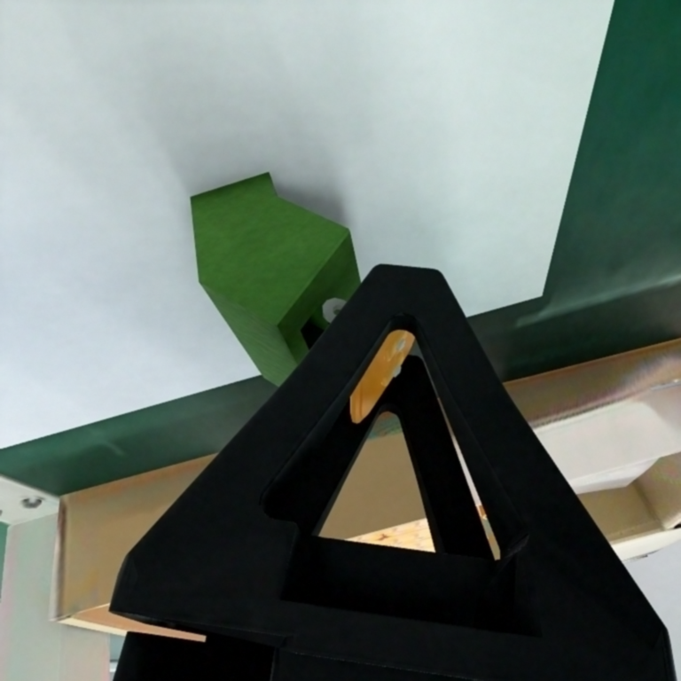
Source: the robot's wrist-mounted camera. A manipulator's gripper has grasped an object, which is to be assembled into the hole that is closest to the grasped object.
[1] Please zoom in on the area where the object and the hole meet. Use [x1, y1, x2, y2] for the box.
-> [250, 230, 420, 400]
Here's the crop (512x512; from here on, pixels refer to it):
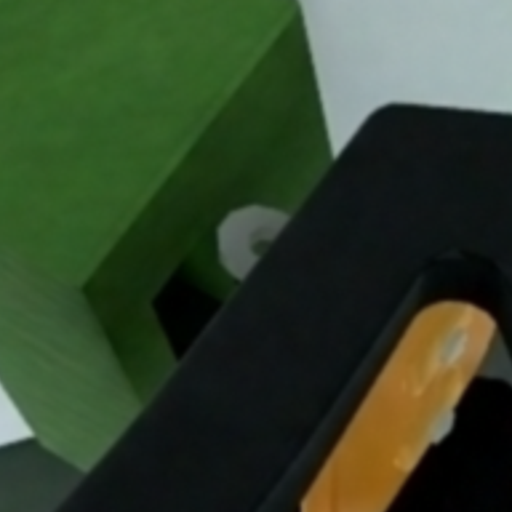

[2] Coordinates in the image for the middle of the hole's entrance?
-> [201, 309]

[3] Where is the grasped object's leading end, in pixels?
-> [227, 270]

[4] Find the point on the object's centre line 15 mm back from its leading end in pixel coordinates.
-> [387, 355]

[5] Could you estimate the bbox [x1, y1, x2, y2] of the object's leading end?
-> [204, 197, 247, 339]

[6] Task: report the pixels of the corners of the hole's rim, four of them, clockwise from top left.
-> [213, 219], [247, 315], [190, 391], [150, 302]

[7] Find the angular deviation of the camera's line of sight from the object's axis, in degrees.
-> 70

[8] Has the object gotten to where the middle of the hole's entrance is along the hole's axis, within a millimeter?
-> no

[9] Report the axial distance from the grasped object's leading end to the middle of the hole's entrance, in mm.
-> 5

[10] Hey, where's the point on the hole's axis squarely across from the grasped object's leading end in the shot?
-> [246, 334]

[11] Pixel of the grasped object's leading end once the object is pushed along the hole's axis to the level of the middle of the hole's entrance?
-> [180, 245]

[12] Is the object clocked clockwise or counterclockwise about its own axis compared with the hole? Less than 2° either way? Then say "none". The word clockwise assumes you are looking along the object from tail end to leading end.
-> clockwise

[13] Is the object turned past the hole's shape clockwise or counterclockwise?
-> clockwise

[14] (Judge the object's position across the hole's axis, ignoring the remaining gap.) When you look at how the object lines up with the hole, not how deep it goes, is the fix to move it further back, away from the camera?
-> Yes

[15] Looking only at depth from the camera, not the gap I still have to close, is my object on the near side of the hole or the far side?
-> It's on the near side.

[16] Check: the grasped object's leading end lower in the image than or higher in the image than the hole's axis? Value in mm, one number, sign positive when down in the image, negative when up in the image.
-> -4

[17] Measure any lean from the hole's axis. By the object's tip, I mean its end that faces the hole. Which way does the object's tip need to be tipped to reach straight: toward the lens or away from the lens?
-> Away from the lens, by 4°.

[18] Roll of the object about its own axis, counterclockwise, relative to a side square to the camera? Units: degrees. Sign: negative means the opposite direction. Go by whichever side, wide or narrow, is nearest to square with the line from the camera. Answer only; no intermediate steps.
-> -28

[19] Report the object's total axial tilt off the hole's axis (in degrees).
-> 4
